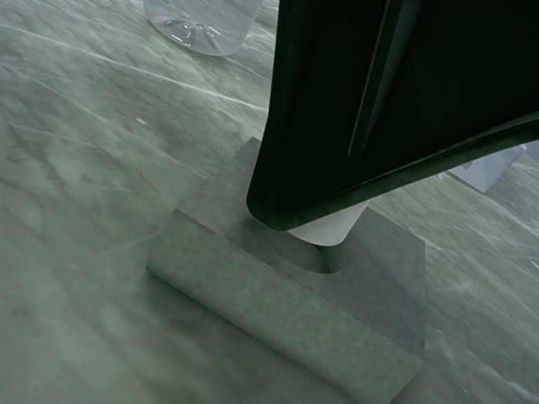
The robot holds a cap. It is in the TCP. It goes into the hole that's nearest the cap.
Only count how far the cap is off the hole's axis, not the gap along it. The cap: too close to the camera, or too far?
Too far
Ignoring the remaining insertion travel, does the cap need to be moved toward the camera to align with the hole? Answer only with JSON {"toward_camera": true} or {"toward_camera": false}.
{"toward_camera": true}
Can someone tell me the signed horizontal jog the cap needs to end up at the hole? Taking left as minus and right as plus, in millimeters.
+3.1 mm
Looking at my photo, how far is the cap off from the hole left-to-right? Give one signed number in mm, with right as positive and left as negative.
-3.1 mm
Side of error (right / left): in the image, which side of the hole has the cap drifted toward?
Left
